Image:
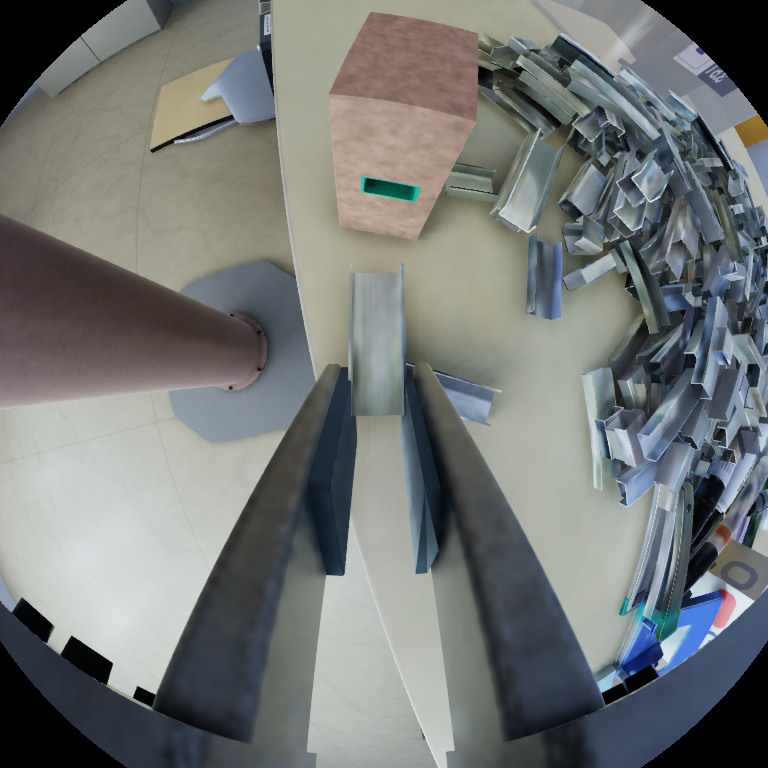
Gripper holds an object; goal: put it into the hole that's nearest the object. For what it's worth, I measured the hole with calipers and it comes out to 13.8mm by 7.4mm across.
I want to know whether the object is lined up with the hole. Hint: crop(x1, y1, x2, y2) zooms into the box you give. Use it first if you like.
crop(230, 100, 590, 460)
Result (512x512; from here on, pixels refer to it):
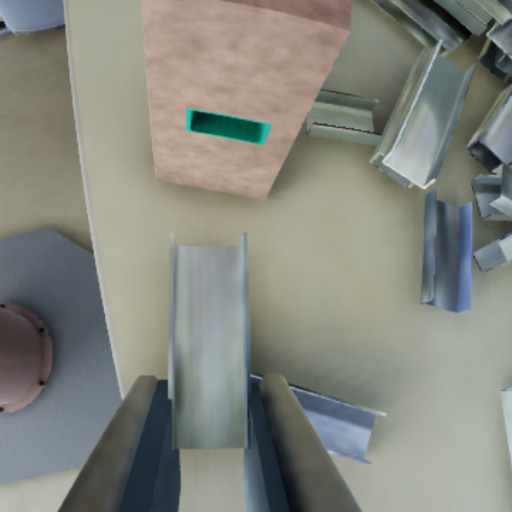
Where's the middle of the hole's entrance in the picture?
[227, 127]
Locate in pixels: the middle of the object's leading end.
[208, 239]
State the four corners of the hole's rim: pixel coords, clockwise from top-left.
[191, 110], [266, 124], [259, 143], [190, 130]
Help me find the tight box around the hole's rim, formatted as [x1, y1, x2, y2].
[190, 110, 266, 143]
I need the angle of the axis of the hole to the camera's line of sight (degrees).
57°
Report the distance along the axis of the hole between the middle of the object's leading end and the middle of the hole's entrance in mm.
23.7 mm
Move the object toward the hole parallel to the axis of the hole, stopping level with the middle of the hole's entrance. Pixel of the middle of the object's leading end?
[230, 126]
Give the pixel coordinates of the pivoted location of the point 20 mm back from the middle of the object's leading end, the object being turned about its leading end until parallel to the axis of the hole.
[188, 354]
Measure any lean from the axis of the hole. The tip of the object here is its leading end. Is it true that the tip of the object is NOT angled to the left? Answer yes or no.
no
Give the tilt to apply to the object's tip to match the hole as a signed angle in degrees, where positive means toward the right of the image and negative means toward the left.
+10°
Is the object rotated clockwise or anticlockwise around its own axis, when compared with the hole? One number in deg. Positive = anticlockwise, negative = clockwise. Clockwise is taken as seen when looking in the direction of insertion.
4
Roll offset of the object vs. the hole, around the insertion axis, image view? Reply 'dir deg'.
ccw 4
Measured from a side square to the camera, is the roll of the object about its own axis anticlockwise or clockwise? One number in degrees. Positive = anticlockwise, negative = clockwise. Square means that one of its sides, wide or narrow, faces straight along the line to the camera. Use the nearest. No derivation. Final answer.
0
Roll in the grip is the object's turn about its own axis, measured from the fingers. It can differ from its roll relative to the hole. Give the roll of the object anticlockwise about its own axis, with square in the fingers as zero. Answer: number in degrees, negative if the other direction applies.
-1
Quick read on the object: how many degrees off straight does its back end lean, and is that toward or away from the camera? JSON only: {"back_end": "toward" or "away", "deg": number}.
{"back_end": "toward", "deg": 7}
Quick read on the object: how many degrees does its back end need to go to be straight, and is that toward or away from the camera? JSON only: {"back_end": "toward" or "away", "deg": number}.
{"back_end": "away", "deg": 7}
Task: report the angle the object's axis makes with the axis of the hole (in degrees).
12°
